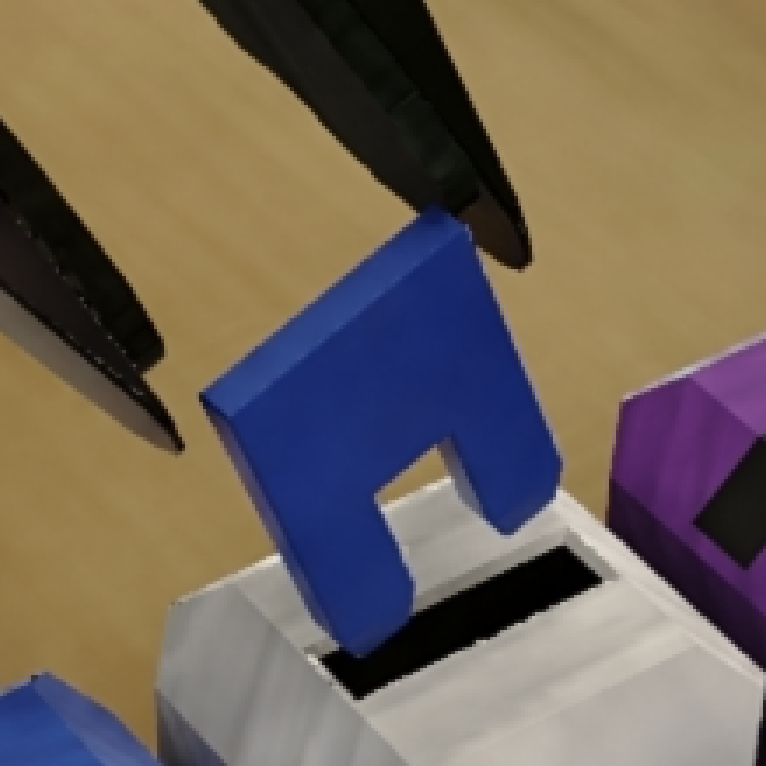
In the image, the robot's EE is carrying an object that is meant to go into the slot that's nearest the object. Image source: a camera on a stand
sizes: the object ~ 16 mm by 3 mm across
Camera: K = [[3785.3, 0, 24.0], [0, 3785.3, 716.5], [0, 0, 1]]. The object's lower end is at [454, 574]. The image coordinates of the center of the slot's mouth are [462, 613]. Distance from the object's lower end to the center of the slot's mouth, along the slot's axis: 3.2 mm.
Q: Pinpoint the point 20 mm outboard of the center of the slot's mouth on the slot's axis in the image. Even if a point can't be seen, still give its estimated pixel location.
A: [474, 332]

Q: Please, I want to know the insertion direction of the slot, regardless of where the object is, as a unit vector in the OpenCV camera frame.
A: [0.05, 0.71, 0.71]

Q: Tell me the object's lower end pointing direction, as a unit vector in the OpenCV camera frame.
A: [0.36, 0.58, 0.73]

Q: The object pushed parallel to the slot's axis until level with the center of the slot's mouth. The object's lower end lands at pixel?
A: [452, 617]

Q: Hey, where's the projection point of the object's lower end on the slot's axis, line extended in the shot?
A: [464, 570]

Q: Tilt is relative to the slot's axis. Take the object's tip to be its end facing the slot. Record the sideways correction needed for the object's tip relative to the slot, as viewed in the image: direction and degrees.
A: Left, 18°

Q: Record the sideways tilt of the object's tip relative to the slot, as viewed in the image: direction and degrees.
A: Right, 18°

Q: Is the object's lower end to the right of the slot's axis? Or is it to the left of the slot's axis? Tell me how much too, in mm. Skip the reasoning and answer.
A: left, 0.5 mm

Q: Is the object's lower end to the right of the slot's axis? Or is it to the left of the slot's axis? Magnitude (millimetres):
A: left, 0.5 mm

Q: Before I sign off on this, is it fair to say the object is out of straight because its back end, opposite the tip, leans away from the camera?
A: No

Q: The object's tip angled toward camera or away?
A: away

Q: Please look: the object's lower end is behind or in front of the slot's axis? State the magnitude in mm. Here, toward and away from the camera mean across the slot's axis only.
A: in front, 0.4 mm

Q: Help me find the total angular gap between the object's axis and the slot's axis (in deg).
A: 19°
